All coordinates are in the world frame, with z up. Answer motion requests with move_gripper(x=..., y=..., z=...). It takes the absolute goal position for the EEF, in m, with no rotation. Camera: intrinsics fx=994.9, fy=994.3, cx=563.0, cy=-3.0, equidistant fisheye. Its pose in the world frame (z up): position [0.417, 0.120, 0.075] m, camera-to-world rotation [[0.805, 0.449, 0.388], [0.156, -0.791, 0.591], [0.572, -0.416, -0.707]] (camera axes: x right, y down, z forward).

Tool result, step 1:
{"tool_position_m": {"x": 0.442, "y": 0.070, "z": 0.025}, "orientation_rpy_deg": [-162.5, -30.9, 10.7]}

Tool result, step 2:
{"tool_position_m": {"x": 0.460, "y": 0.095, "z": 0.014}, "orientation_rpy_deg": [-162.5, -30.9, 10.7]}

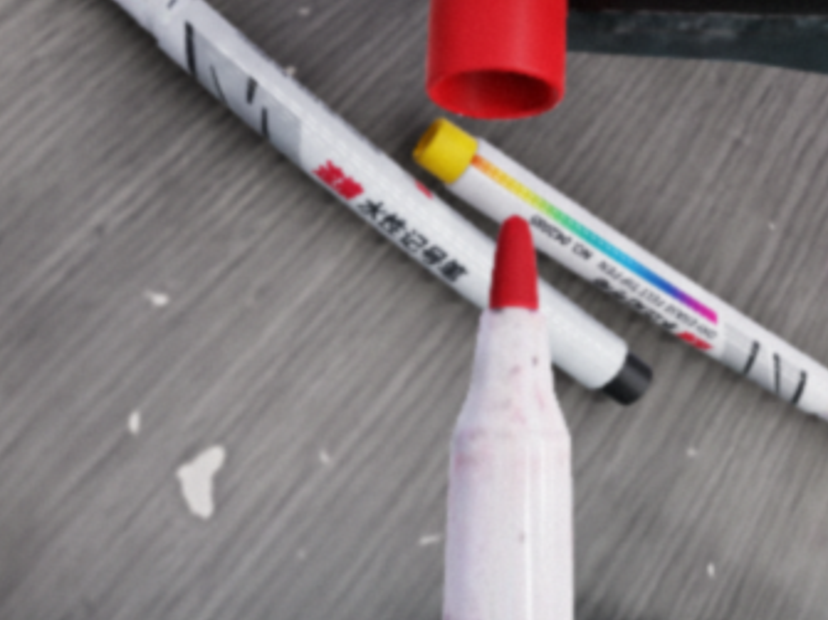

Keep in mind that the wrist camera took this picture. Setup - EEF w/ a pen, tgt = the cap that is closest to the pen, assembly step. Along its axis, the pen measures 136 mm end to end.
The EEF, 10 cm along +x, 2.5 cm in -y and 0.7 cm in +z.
move_gripper(x=0.560, y=0.070, z=0.021)
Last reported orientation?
[-162.5, -30.9, 10.7]
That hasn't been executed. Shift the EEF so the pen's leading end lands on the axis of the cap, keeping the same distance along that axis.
move_gripper(x=0.459, y=0.095, z=0.011)
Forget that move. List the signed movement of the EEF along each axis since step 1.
{"x": 0.018, "y": 0.025, "z": -0.011}
